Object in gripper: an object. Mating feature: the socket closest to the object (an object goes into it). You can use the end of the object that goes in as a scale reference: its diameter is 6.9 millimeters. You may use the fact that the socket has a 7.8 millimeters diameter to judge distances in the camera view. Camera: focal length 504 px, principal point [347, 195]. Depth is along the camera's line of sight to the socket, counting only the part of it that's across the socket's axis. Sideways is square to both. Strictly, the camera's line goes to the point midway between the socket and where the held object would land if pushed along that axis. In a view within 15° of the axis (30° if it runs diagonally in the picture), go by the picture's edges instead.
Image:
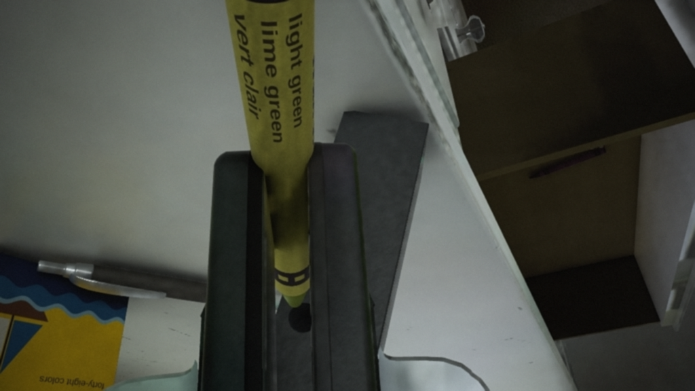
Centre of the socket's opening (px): [303, 317]
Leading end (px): [295, 301]
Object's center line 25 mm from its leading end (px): [291, 252]
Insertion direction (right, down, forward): [0.05, 0.51, 0.86]
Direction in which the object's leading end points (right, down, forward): [-0.06, 0.53, 0.85]
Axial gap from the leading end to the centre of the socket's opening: 22.1 mm
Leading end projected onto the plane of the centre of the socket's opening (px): [306, 330]
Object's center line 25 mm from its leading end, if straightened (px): [275, 253]

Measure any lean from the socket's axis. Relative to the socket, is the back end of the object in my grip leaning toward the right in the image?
Yes

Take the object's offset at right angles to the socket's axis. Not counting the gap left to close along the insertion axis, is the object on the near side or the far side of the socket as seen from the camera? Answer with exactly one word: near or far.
near

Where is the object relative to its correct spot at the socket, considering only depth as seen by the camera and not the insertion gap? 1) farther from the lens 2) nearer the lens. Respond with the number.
2
